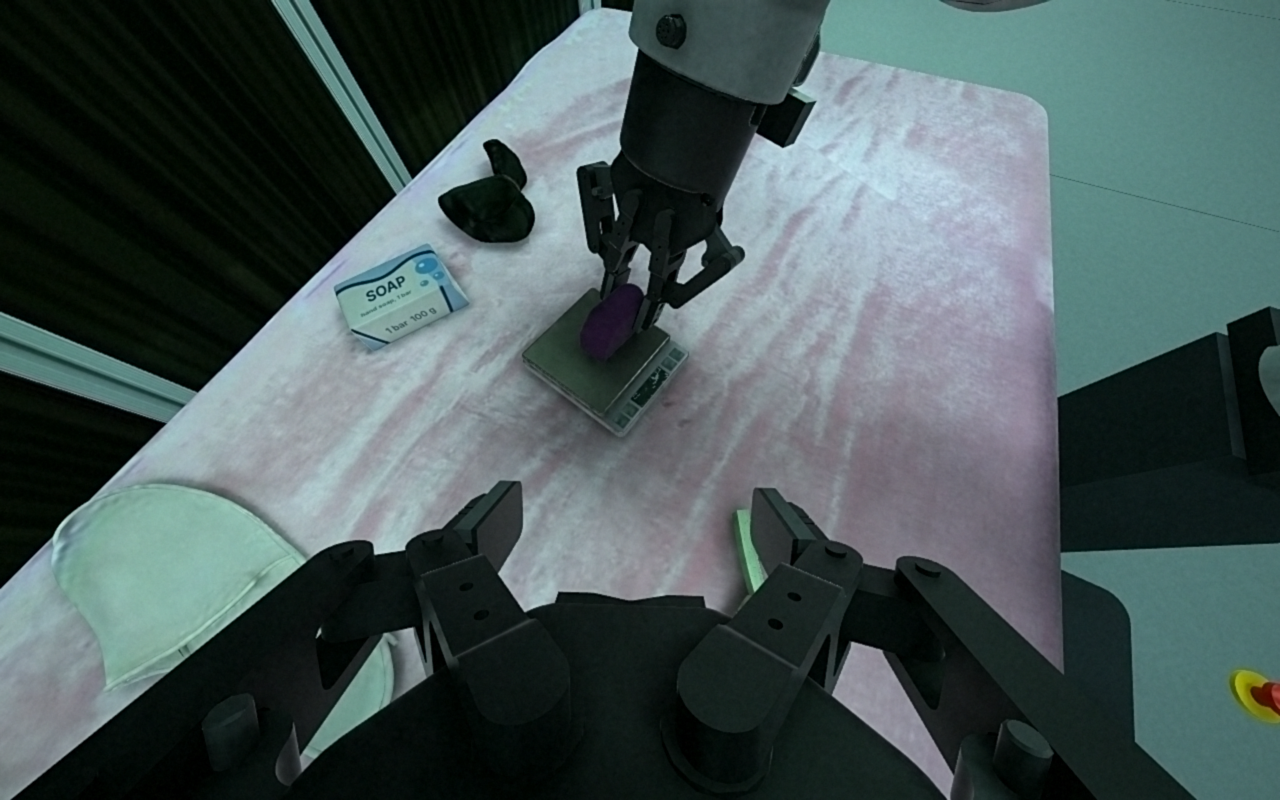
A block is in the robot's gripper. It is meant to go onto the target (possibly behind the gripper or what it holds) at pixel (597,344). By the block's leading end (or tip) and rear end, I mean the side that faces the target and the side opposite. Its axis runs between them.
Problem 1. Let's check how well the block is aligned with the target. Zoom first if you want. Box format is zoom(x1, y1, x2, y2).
zoom(400, 170, 770, 540)
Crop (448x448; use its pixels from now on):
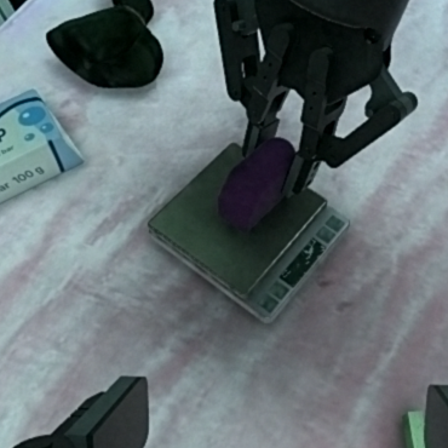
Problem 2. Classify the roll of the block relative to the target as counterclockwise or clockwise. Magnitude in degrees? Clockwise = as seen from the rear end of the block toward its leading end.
clockwise, 1°
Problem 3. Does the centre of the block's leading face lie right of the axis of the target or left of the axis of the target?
right
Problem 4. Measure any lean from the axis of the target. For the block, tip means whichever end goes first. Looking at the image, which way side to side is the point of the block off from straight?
Left
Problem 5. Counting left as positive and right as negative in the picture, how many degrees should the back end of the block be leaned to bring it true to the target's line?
8°
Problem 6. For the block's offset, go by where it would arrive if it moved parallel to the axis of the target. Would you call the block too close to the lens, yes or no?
No
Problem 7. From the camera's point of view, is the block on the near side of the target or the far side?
The far side.
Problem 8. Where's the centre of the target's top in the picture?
(238, 211)
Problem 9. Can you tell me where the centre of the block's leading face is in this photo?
(258, 196)
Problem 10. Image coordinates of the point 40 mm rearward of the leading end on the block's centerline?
(263, 159)
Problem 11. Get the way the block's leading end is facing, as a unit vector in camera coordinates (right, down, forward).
[-0.14, 0.44, 0.89]
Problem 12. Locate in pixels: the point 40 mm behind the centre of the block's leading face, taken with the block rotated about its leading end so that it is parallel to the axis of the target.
(254, 160)
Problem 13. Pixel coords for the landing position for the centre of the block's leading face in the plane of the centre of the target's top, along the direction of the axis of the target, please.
(259, 202)
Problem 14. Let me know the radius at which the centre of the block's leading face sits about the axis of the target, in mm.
17.1 mm
